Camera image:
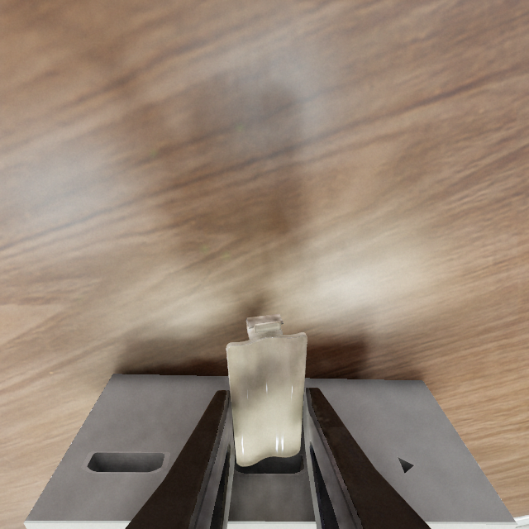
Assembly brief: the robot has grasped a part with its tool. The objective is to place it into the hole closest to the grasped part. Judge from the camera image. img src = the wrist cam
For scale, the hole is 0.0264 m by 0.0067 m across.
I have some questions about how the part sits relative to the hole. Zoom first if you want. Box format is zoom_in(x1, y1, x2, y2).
zoom_in(180, 280, 390, 490)
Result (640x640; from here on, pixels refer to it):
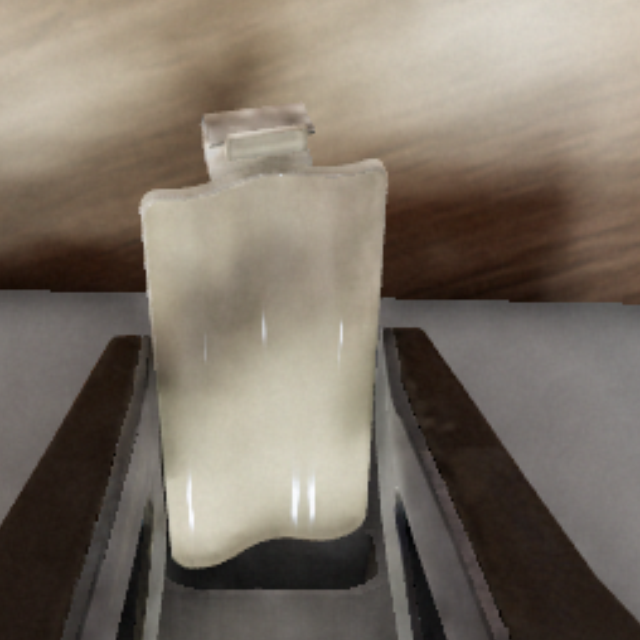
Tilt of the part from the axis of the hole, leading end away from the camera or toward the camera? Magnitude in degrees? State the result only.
0 degrees
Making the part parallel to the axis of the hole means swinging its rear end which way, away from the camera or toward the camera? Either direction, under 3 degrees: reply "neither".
neither
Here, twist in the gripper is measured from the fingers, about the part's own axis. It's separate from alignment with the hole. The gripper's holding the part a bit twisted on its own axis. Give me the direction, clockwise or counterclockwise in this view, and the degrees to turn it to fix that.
Clockwise, 10°
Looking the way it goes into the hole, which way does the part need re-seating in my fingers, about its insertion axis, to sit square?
Clockwise
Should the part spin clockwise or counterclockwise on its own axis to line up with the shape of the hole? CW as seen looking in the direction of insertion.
Clockwise
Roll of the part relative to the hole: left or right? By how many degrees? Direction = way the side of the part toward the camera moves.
Right, 10 degrees
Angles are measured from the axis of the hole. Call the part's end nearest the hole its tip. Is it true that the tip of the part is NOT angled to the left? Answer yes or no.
yes
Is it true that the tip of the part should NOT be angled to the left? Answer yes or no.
no
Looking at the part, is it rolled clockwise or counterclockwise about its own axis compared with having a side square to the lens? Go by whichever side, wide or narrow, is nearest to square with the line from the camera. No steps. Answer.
Counterclockwise
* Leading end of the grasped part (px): [269, 546]
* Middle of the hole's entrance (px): [269, 559]
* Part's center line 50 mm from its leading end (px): [266, 227]
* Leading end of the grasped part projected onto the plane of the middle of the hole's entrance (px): [268, 559]
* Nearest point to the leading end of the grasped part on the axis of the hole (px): [270, 546]
